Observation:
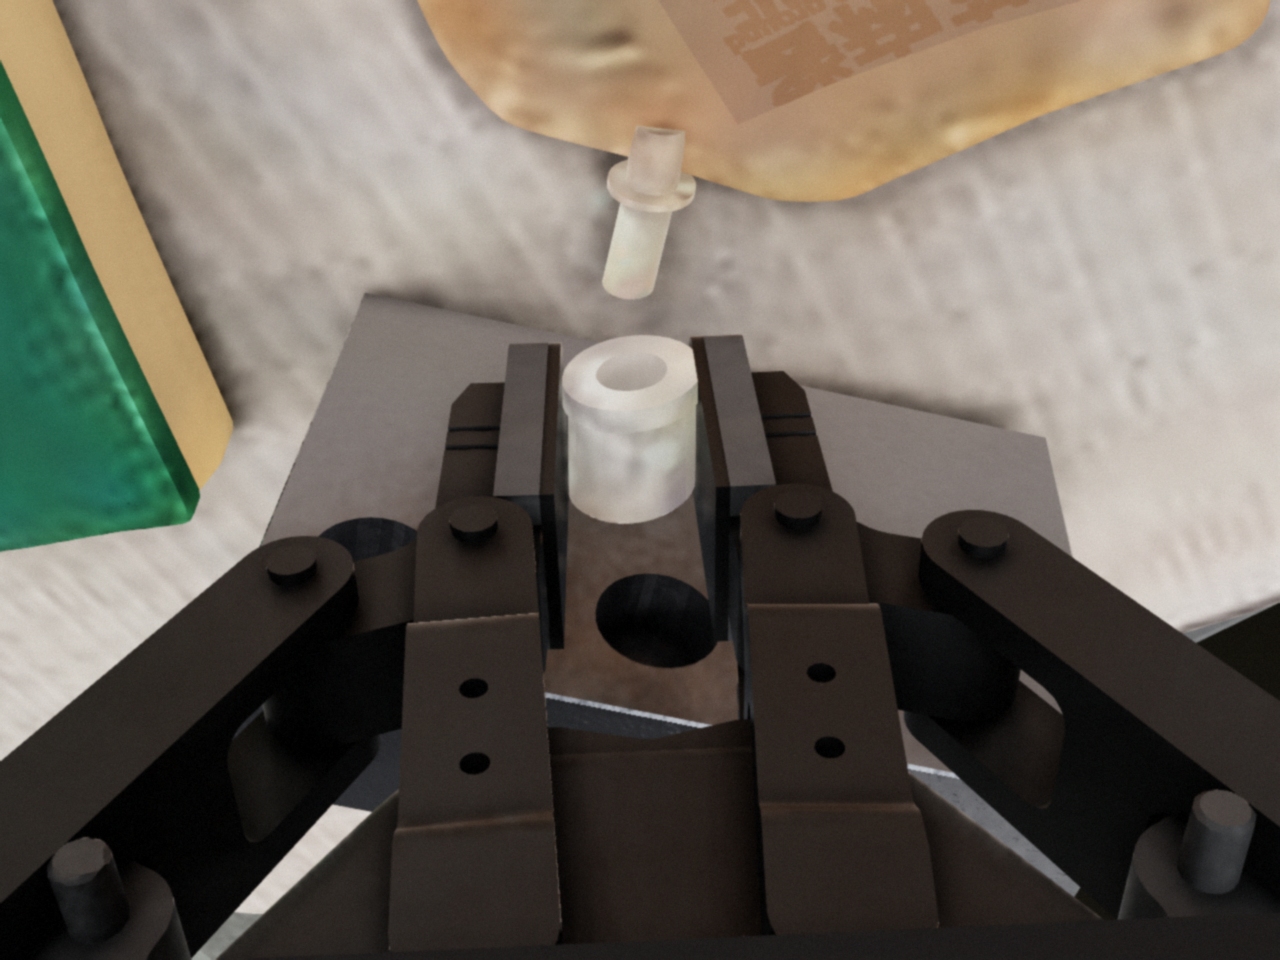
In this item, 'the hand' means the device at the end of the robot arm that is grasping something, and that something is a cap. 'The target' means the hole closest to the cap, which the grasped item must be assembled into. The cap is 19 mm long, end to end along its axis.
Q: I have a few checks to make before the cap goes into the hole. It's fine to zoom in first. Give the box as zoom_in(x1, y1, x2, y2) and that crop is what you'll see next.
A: zoom_in(300, 150, 870, 720)
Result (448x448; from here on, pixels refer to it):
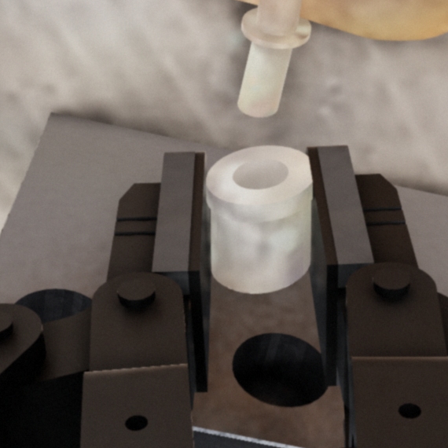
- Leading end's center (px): (258, 270)
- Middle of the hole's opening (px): (280, 368)
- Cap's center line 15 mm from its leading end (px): (259, 191)
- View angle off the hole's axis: 46°
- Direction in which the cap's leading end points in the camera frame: [-0.01, 0.83, 0.55]
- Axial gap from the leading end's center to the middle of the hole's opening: 24.8 mm
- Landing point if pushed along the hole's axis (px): (231, 373)
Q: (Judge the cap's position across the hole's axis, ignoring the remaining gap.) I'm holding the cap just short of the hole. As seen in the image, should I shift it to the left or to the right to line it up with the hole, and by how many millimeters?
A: To the right, 8.3 mm
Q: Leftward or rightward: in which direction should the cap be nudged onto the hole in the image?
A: Rightward
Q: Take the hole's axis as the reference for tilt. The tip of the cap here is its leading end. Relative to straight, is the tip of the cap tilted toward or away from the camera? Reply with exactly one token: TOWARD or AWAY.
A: TOWARD
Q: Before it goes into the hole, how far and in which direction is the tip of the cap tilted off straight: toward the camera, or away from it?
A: 4° toward the camera
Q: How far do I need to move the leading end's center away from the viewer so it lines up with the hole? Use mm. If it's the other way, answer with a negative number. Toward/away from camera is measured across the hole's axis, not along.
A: 4.6
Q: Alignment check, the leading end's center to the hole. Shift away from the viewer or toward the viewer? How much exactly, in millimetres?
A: Away, 4.6 mm
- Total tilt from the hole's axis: 13°
